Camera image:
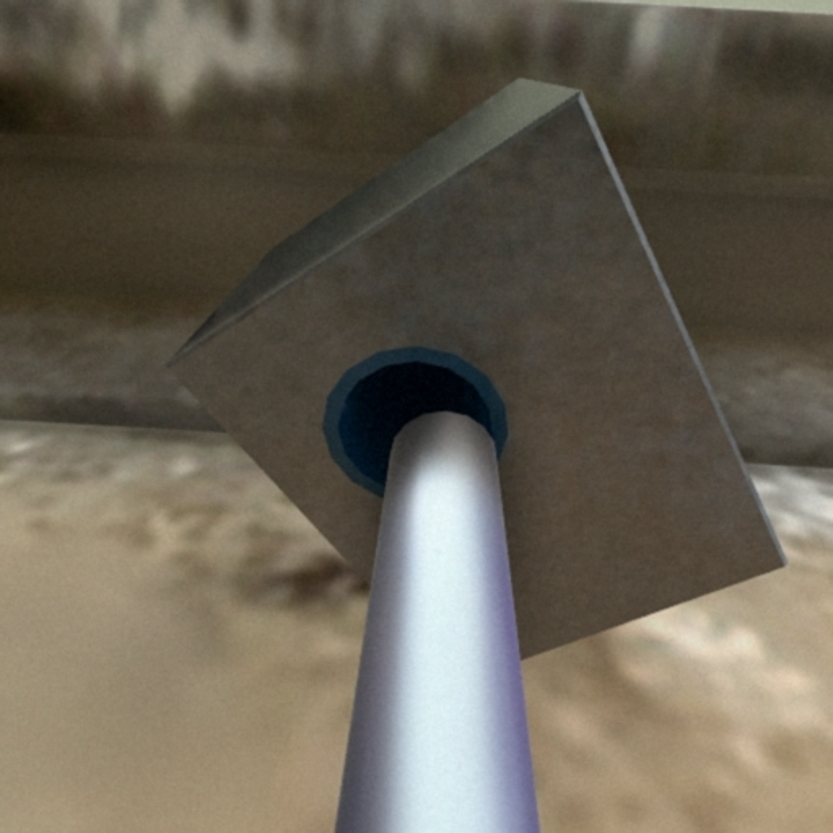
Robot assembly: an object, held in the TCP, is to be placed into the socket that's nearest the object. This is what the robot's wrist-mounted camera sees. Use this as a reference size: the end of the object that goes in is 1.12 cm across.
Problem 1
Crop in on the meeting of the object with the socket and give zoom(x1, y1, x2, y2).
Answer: zoom(180, 270, 700, 790)
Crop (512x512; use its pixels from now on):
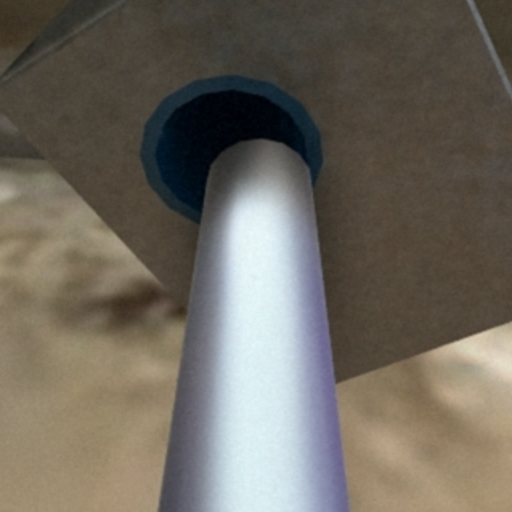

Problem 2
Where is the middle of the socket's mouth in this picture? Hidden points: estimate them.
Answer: (231, 158)

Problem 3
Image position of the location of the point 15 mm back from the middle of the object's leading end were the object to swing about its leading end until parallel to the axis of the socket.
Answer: (259, 282)

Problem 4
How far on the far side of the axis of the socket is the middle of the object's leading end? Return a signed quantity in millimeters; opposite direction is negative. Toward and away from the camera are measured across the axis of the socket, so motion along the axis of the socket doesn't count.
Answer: +2

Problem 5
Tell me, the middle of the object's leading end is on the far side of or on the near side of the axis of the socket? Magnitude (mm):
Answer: far side, 2 mm

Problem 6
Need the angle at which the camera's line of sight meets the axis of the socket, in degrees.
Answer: 32°

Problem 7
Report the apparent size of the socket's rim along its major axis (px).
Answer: 153 px

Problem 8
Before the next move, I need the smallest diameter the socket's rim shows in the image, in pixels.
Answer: 127 px

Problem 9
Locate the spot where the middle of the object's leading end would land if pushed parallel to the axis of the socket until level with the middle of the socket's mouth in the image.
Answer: (259, 176)

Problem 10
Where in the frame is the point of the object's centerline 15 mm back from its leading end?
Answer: (257, 282)

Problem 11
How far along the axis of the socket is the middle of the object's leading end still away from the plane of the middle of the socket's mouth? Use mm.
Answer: 1 mm

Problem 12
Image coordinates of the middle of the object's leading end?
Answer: (259, 183)

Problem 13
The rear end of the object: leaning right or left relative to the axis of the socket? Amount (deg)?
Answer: 0°

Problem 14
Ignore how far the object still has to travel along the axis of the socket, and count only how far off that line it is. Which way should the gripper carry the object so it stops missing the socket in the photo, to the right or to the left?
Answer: It should carry it to the left.

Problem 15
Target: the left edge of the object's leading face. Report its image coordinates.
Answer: (207, 181)
